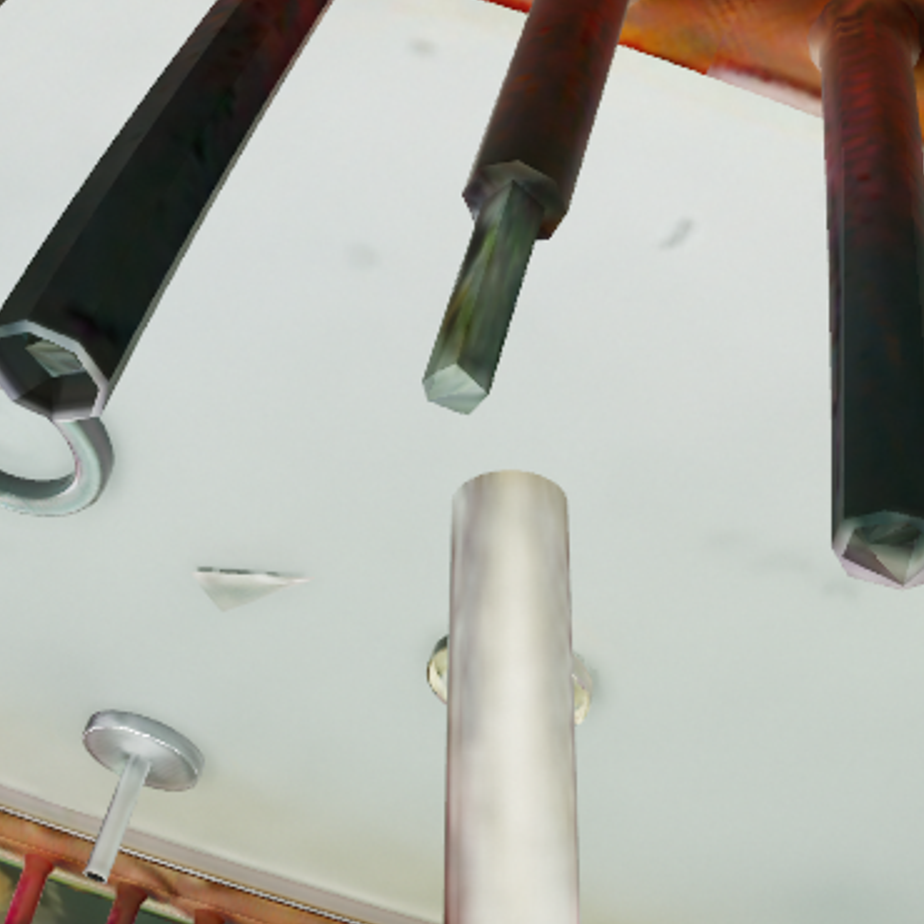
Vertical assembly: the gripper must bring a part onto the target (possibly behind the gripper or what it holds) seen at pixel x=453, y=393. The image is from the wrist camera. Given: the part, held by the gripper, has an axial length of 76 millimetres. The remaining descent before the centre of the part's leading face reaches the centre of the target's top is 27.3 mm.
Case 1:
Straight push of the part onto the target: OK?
Not yet. Tilt the part's tail end 13° left, pivoting on its leading end. Shift the part 10.2 mm left and 16.0 mm farther from the camera. Then guide it straight on.
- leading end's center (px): (509,505)
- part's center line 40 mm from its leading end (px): (511,863)
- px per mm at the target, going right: 7.8
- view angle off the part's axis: 54°
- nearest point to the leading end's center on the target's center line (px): (395,559)
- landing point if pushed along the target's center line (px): (560,333)
